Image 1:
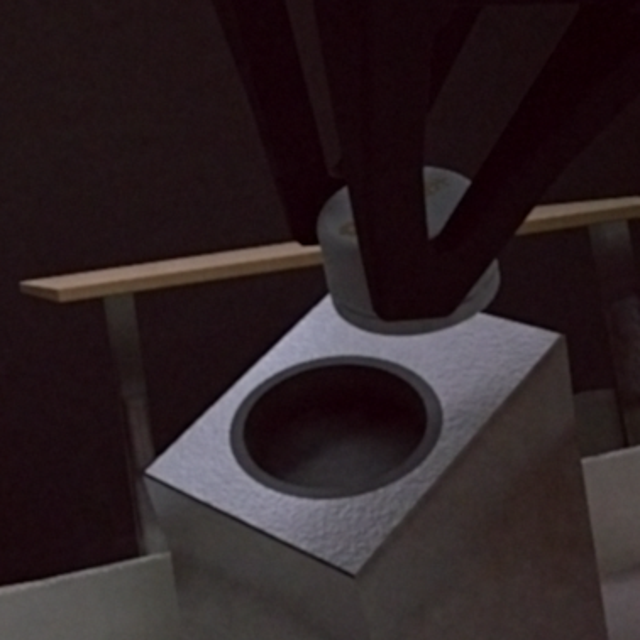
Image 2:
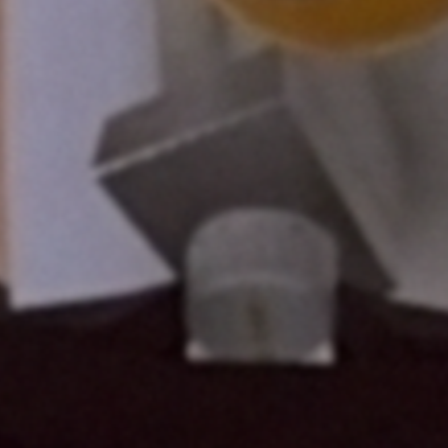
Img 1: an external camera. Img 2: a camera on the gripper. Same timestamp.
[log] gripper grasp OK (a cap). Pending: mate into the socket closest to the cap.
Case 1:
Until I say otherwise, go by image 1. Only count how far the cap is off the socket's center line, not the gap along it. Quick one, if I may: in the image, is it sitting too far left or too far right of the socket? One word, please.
right
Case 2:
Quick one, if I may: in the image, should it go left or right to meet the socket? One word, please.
left
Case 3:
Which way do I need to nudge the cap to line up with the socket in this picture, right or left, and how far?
Left, 21 mm
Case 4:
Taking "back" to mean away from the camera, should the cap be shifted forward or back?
forward
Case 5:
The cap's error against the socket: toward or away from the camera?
Away
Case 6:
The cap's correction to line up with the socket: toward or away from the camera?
Toward
